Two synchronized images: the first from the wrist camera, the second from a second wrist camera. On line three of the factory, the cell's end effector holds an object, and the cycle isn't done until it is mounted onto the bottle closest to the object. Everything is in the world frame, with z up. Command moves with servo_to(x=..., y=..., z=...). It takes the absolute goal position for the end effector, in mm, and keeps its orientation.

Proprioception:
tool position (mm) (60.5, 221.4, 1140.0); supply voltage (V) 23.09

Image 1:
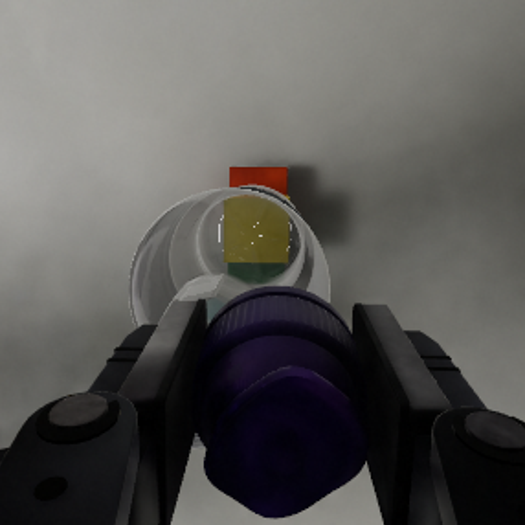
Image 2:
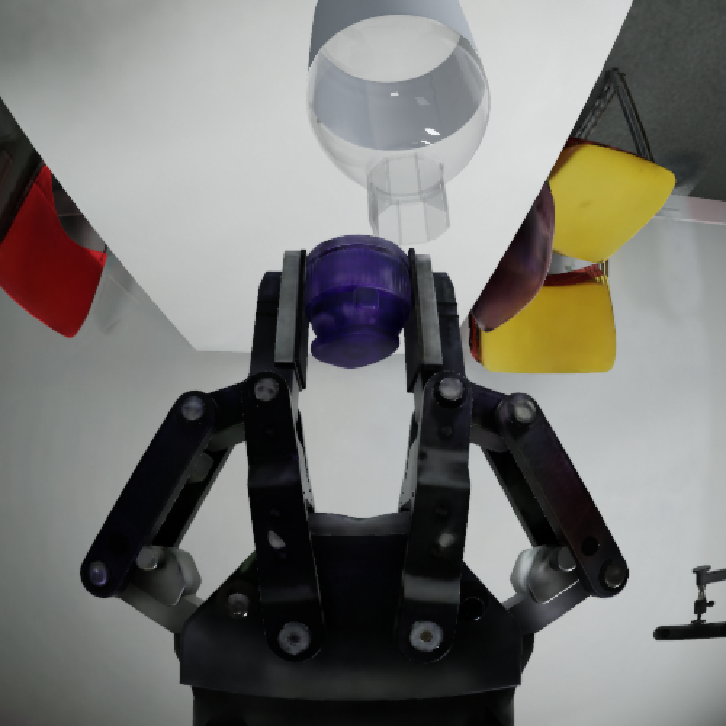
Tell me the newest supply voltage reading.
23.09 V

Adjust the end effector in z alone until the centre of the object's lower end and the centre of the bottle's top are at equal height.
servo_to(x=60.5, y=221.4, z=1126.0)
